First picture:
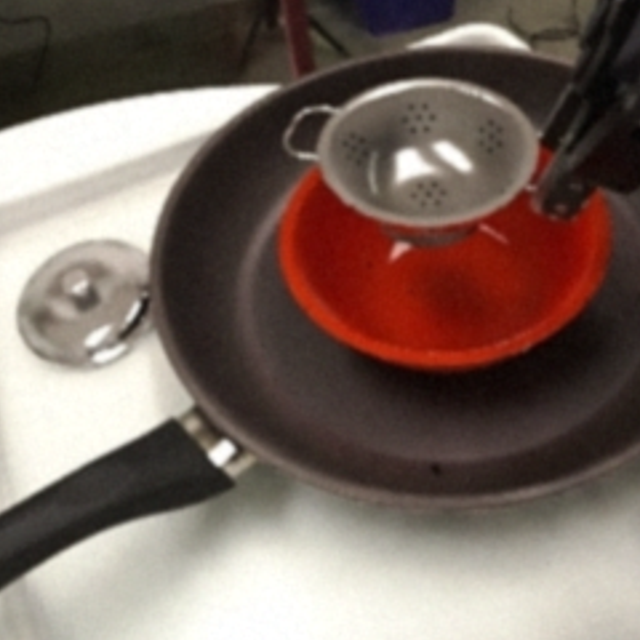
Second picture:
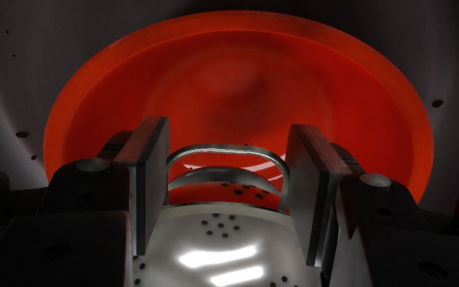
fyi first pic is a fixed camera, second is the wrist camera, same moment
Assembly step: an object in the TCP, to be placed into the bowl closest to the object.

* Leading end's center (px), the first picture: (429, 204)
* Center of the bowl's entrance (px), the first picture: (444, 221)
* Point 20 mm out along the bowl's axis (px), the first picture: (442, 192)
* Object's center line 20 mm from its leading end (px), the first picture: (428, 175)
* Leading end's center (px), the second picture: (221, 213)
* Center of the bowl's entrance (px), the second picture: (237, 193)
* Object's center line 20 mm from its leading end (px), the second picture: (219, 251)
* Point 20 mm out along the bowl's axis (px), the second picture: (237, 231)
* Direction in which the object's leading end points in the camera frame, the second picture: [0.01, -0.63, 0.78]
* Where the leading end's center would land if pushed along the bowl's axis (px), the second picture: (221, 206)
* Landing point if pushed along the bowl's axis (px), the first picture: (429, 209)

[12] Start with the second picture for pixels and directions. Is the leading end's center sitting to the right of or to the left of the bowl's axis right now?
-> Left

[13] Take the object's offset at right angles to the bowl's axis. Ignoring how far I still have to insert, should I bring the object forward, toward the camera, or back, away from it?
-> I should bring it forward.

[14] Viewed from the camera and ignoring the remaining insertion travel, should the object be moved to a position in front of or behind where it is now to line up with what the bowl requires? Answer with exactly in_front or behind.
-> in_front
